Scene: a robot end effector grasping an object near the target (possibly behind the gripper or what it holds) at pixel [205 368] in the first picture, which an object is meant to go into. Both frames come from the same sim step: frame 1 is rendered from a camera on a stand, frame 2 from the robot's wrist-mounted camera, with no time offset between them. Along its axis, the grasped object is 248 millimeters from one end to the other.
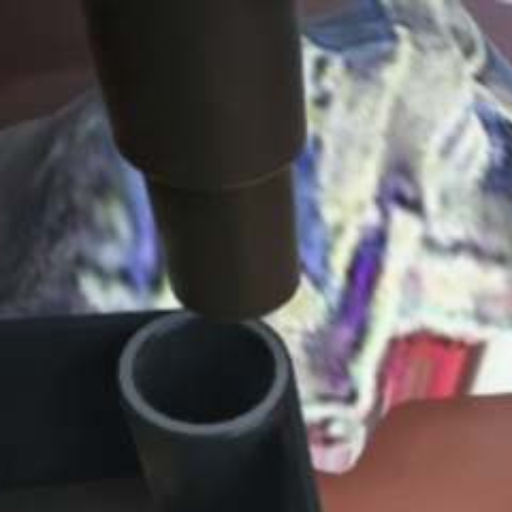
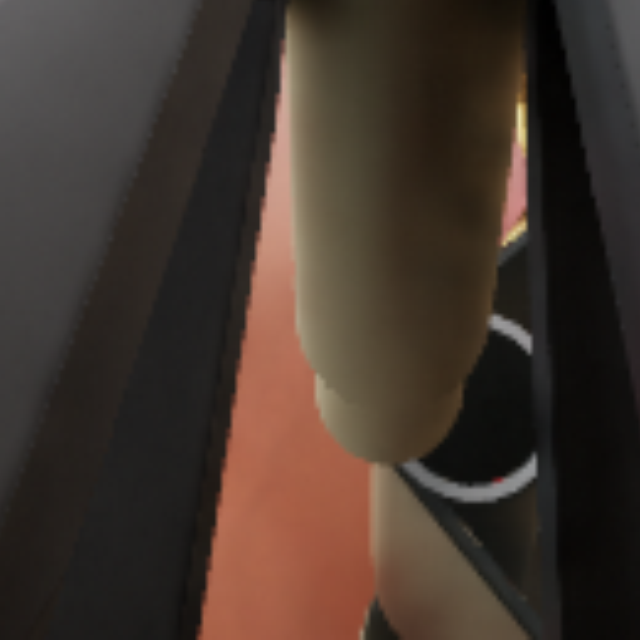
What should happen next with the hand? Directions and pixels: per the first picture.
Swing the object's top 4° right and 5° to the near side, pivoting on its bottom. Shift the object 4.0 mm left and 7.0 mm to the near side. Then slide it straight in.
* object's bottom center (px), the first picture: (237, 280)
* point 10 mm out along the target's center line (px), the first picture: (197, 303)
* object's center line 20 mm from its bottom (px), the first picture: (208, 104)
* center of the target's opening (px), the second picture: (471, 402)
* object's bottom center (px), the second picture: (389, 385)
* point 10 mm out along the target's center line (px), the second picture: (478, 347)
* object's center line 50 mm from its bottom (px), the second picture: (402, 118)
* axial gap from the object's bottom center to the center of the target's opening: 5.7 mm
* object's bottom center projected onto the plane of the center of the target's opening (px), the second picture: (387, 416)
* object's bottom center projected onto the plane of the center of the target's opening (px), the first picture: (239, 317)
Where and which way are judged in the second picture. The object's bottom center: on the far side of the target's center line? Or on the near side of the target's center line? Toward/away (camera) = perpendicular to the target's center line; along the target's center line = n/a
near side
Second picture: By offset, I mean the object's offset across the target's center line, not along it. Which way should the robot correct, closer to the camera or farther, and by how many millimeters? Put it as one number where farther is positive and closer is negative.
+2.2 mm
